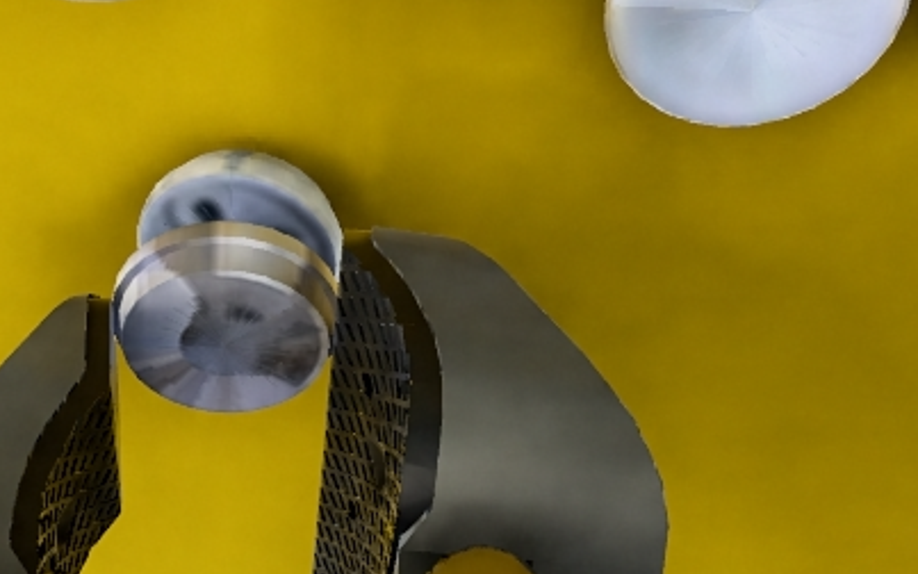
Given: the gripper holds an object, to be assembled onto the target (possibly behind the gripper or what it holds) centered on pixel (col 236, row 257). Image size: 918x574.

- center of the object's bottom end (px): [226, 304]
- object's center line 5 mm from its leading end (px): [225, 336]
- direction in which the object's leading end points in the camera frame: [0.05, -0.74, 0.68]
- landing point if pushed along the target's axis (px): [249, 234]
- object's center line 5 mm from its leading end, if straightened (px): [217, 334]

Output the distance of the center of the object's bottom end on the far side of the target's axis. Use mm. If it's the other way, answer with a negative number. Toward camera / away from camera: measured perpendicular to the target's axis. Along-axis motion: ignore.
-4

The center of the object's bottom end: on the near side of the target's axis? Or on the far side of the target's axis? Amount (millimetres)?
4 mm to the near side

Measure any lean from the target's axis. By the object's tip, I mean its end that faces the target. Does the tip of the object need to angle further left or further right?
Further right

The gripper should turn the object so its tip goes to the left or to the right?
So the tip goes to the right.
